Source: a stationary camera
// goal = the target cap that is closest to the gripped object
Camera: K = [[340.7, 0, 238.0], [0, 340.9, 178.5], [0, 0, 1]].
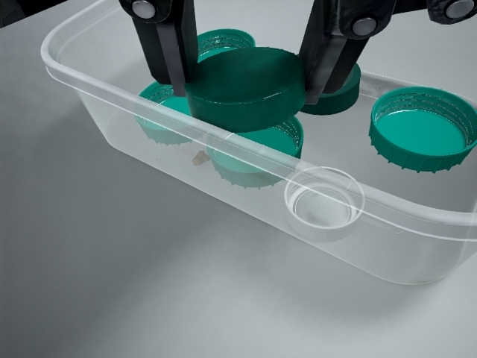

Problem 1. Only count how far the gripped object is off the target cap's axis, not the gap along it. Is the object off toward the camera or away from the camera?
toward the camera
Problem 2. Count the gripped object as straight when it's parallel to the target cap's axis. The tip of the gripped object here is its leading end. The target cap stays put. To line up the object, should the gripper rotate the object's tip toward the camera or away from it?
Rotate the tip 8° away from the camera.
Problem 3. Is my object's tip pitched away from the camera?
No.
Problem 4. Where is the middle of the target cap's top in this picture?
x=253, y=135
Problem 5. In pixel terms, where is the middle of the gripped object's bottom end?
x=246, y=98
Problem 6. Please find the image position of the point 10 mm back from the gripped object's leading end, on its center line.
x=243, y=72
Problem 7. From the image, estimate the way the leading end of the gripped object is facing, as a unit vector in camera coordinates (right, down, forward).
[0.13, 0.73, 0.67]
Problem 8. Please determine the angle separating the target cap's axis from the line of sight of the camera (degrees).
46
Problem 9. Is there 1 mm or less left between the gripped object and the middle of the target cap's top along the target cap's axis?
no
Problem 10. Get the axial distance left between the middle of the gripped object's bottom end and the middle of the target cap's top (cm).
2.3
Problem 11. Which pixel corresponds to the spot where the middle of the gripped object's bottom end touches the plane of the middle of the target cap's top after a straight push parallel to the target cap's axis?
x=252, y=145
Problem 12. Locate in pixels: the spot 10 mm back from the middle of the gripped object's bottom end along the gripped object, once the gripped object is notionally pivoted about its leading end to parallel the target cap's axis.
x=243, y=74
